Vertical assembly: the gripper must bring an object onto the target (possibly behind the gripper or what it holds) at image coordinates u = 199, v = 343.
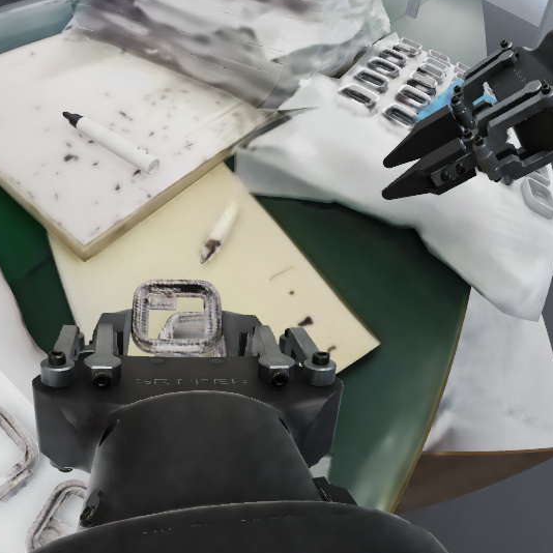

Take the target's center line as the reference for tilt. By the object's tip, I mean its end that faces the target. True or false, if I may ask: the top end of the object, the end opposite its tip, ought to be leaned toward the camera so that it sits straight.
False
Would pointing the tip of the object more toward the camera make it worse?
No
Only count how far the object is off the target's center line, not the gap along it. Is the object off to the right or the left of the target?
It's off to the left.
